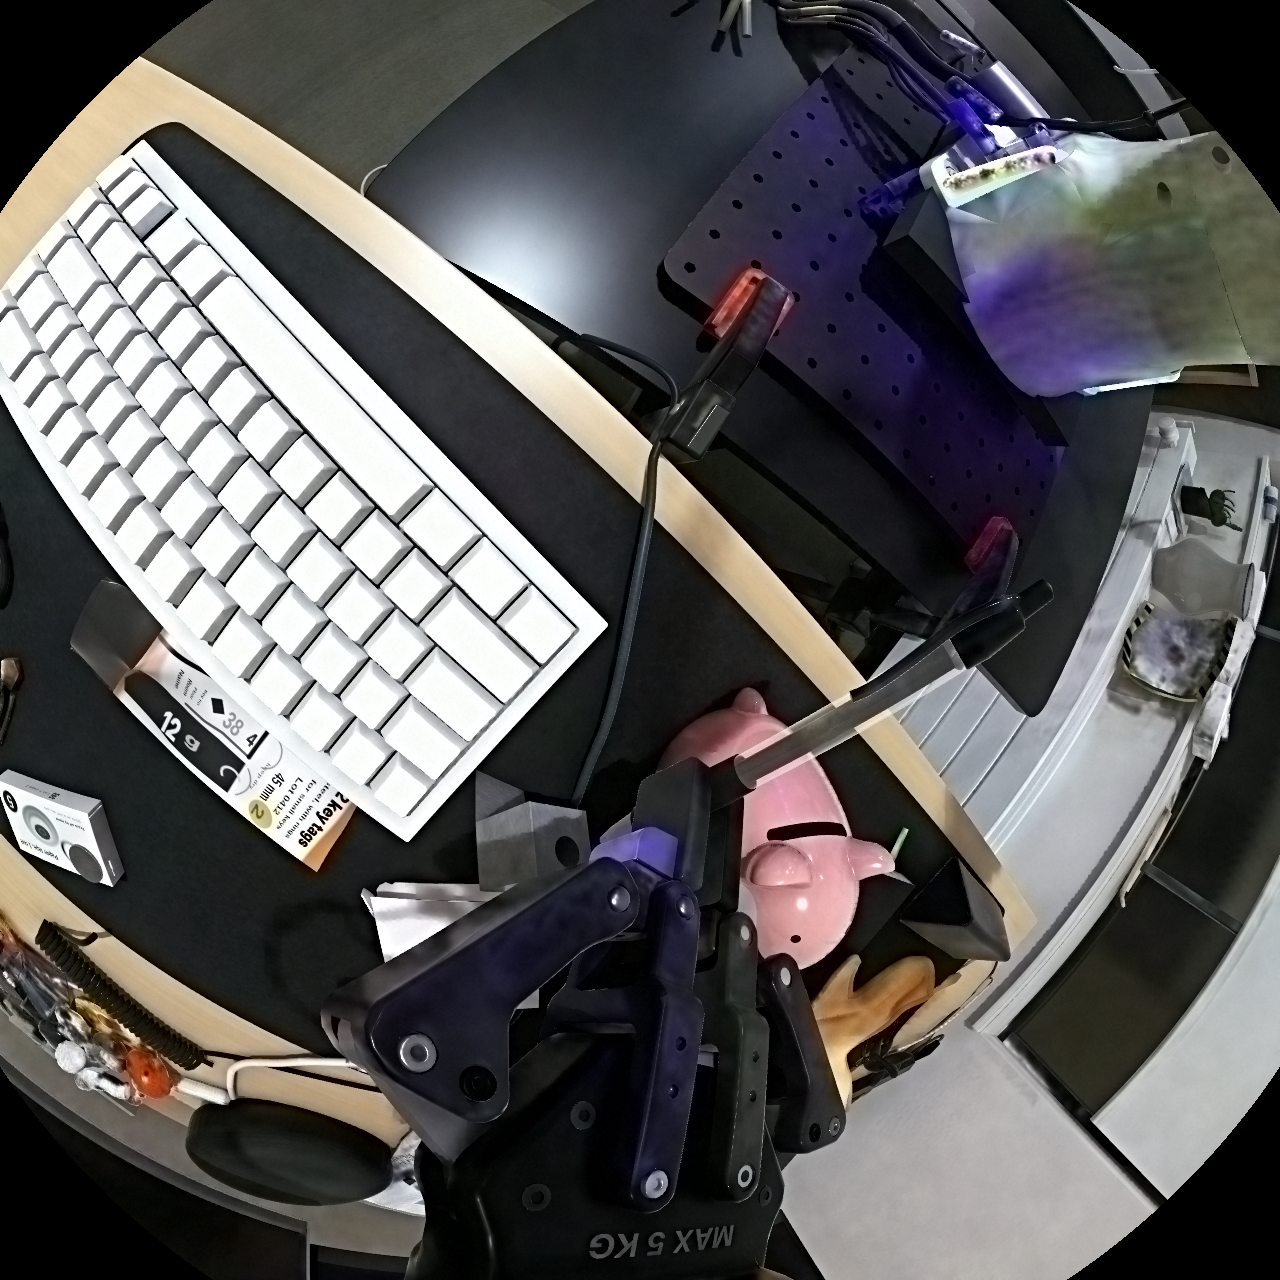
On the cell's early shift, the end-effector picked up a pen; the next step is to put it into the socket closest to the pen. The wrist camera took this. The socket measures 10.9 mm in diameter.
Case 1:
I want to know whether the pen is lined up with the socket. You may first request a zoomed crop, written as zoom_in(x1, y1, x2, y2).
zoom_in(520, 780, 640, 900)
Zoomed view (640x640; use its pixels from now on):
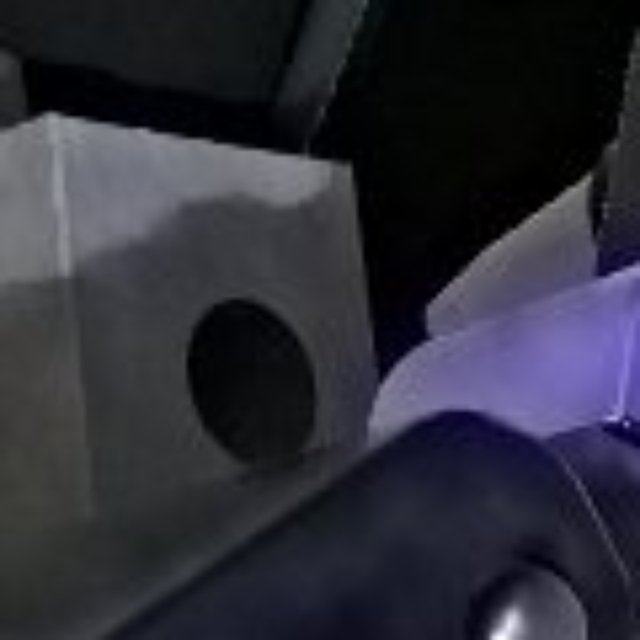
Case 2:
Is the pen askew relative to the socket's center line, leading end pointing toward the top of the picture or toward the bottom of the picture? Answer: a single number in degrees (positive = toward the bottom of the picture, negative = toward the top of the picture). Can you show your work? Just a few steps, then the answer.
Leading end at (447, 326)
10 mm back along its center line: (565, 274)
If it were straight, that would be at (573, 286)
The difference has a component of 14.8 px toward the top of the picture
At about 17.19 px/mm, that's 14.8 / 17.19 = 0.9 mm
Its rear end leans asin(0.9 / 10) = 5° that way, so its leading end points toward the bottom of the picture
So: 5
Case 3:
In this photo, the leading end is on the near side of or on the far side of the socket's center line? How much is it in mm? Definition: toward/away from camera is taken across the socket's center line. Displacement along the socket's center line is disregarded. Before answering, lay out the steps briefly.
Leading end at (447, 326), socket at (253, 382)
Gap along the axis ≈ 14.6 mm
Pushed straight in, it lands at (279, 377)
Its miss has a component of 26.4 px to the far side
Scale that way ≈ 11.24 px/mm
Offset = 26.4 / 11.24 = 2.3 mm
So: 2.3 mm to the far side
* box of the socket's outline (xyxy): [186, 298, 317, 467]
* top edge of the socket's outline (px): (226, 299)
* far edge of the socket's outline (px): (311, 365)
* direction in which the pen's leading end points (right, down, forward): [-0.71, 0.53, 0.47]
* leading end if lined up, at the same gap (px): (421, 331)
